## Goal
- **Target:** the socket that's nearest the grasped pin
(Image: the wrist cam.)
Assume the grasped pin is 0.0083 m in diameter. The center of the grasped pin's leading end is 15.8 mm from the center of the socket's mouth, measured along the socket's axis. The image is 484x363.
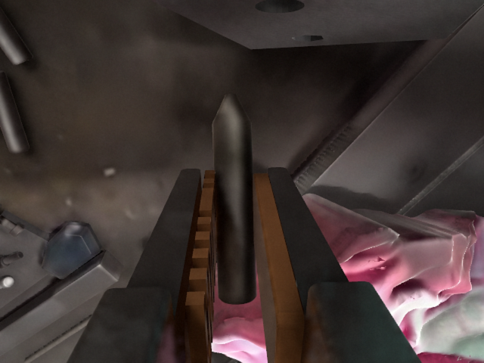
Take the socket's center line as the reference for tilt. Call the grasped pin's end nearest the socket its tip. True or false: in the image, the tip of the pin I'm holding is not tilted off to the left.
False

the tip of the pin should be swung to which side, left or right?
right

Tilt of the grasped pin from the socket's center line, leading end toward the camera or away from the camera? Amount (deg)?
away, 11°

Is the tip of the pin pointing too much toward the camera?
No

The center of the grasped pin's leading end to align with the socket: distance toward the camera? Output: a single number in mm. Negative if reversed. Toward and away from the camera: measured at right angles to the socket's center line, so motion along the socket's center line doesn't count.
5.7
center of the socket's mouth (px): (279,6)
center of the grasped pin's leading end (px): (230,94)
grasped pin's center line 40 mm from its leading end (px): (237,281)
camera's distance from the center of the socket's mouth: 7.1 cm
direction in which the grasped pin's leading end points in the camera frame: [-0.03, -1.00, -0.03]
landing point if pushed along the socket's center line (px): (230,14)
